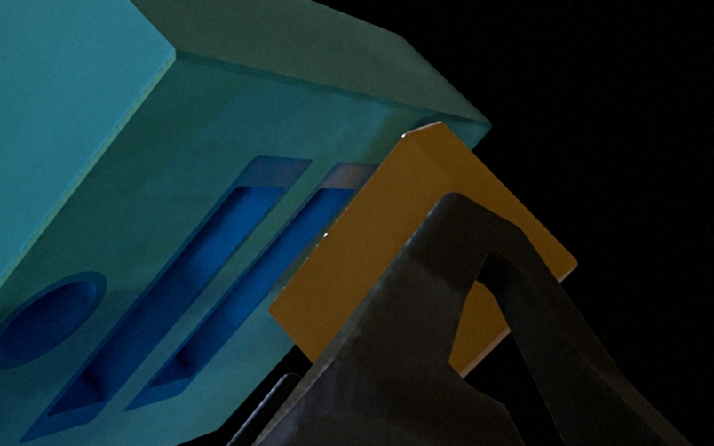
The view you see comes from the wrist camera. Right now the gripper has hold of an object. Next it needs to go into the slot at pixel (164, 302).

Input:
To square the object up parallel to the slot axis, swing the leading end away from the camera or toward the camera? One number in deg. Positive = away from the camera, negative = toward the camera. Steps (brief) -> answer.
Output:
If it were straight, the object would be seen about 74° from end-on
It's seen about 76° from end-on
Its tail end leans 76 - 74 = 2° away from the camera, so its leading end points toward the camera
Final answer: 2
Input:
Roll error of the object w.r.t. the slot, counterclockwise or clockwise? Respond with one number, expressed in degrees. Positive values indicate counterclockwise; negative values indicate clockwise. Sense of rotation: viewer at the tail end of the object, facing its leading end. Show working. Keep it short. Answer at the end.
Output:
Across its leading end, its midline runs from (284, 299) to (424, 124)
Matched to the slot, that would run from (266, 307) to (439, 122)
So it's rolled about 16° counterclockwise
Final answer: 16
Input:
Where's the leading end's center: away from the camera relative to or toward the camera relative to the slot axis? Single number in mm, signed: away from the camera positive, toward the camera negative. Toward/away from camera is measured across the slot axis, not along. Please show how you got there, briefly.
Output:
Leading end at (349, 218), slot at (164, 302)
Gap along the axis ≈ 3.1 mm
Pushed straight in, it lands at (338, 206)
Its miss has a component of 43.0 px away from the camera
Scale that way ≈ 1.87 px/mm
Offset = 43.0 / 1.87 = 23.0 mm
Final answer: 23.0
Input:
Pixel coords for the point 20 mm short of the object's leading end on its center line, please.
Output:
(424, 300)
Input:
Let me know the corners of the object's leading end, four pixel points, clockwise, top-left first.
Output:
(404, 131), (442, 118), (304, 290), (264, 310)
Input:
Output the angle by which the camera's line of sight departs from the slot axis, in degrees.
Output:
70
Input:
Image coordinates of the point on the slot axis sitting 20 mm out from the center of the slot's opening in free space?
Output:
(244, 397)
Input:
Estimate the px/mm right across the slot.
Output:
6.4
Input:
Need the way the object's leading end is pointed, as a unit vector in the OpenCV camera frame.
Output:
[-0.65, -0.72, 0.24]
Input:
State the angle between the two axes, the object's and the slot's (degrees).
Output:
3
